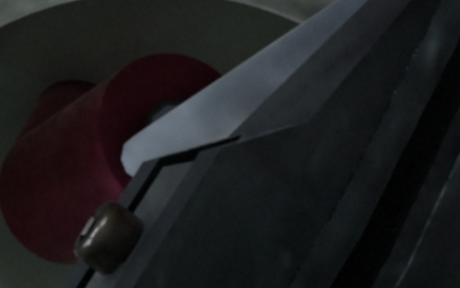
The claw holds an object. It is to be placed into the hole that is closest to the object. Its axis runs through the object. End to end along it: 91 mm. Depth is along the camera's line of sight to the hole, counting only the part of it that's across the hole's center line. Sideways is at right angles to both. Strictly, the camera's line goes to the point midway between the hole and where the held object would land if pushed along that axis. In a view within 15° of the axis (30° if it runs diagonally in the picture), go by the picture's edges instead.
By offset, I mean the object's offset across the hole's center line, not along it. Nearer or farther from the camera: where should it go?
farther
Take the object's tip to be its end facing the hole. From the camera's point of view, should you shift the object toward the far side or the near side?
The far side
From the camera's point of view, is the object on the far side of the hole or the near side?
The near side
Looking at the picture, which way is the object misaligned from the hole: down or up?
Down
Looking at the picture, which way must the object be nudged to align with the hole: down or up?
Up
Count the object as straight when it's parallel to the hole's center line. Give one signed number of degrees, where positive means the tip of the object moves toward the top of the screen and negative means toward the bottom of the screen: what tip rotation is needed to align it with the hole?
2.3
